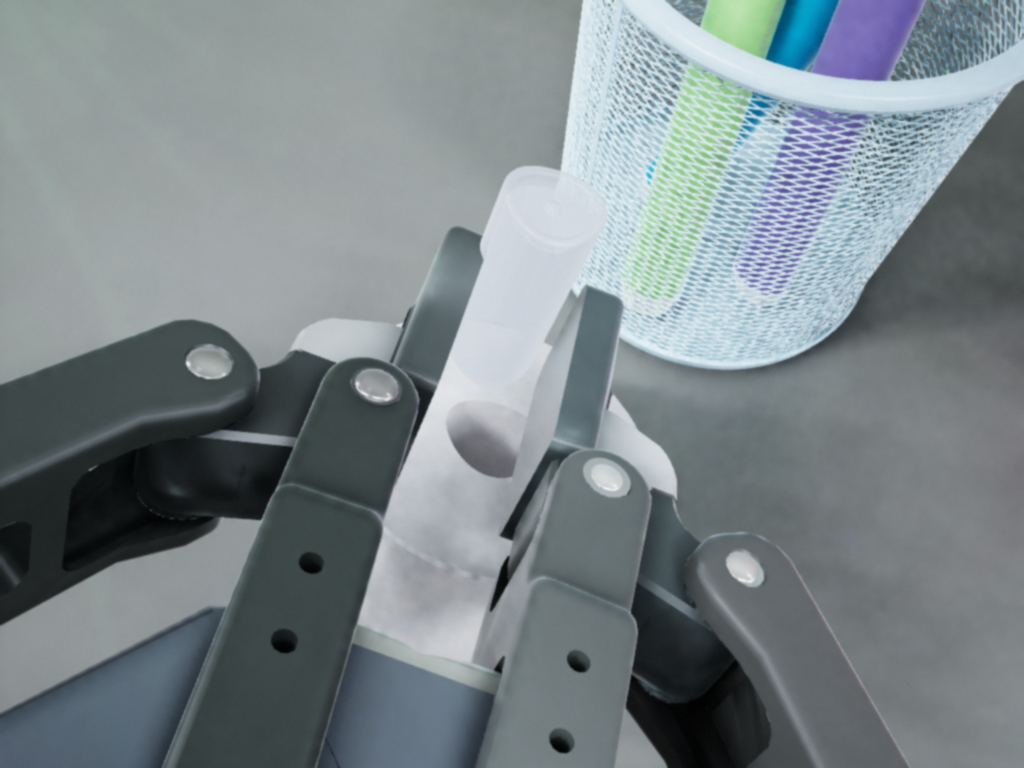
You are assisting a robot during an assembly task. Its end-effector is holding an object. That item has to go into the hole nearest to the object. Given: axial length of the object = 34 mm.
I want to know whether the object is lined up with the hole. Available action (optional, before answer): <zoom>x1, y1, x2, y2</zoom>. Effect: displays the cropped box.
<zoom>320, 100, 750, 530</zoom>
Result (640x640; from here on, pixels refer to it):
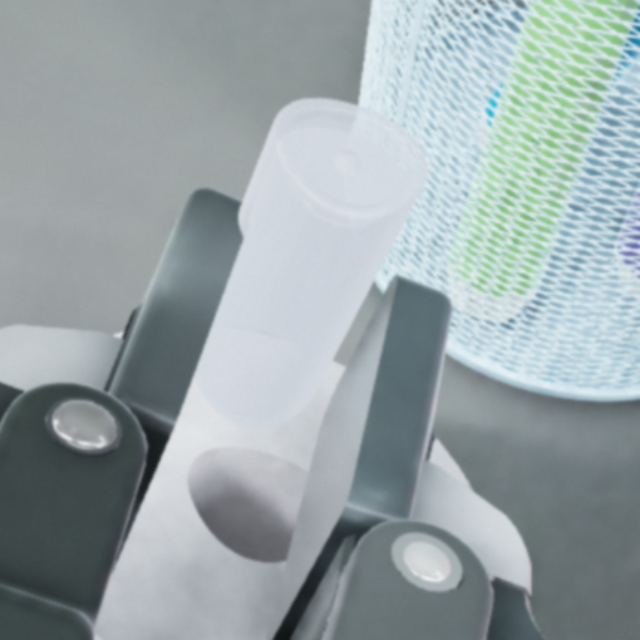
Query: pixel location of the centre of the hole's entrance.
(259, 501)
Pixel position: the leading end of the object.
(252, 370)
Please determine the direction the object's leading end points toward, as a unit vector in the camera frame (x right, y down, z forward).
[-0.29, 0.57, 0.77]
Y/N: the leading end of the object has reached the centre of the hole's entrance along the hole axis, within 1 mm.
no
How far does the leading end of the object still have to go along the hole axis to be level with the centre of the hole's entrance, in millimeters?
16.2 mm
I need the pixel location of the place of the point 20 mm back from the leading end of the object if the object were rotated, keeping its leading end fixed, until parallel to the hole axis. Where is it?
(311, 234)
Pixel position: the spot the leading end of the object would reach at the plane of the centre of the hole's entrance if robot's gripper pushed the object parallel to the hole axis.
(211, 467)
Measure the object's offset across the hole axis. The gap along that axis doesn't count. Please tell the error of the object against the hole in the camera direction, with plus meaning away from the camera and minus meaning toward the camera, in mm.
+1.9 mm
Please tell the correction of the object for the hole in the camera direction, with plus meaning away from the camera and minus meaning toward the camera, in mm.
-1.9 mm
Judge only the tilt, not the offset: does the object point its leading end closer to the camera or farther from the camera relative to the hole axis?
farther
